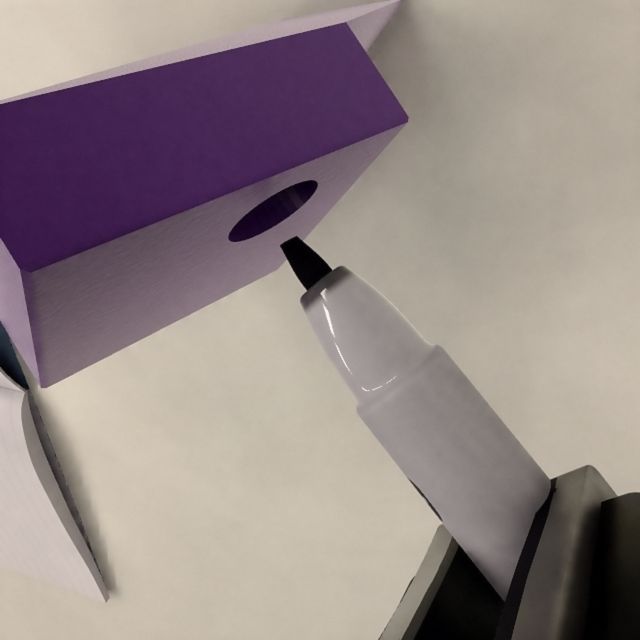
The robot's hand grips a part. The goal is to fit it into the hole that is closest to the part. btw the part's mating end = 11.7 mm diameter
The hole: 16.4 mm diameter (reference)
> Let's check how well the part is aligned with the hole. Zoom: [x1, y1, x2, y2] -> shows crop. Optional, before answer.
[120, 110, 490, 480]
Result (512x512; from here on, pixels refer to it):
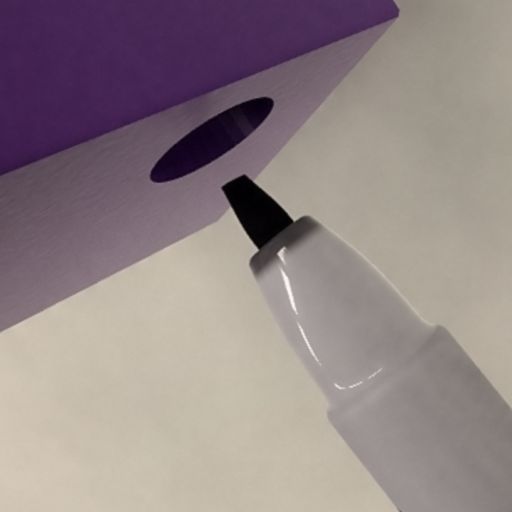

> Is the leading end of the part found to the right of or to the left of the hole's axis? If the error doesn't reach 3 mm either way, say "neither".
neither

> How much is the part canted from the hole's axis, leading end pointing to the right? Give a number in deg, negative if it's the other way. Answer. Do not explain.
-6

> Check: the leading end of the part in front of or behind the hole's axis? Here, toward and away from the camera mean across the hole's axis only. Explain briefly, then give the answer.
Leading end at (229, 176), hole at (212, 141)
Gap along the axis ≈ 4.9 mm
Pushed straight in, it lands at (205, 139)
Its miss has a component of 5.7 px toward the viewer
Scale that way ≈ 2.33 px/mm
Offset = 5.7 / 2.33 = 2.4 mm
=> In front
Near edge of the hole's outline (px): (201, 124)
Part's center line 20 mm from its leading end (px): (343, 319)
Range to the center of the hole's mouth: 8.7 cm
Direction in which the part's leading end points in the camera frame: [-0.62, -0.78, 0.02]
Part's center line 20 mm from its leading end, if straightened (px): (327, 330)
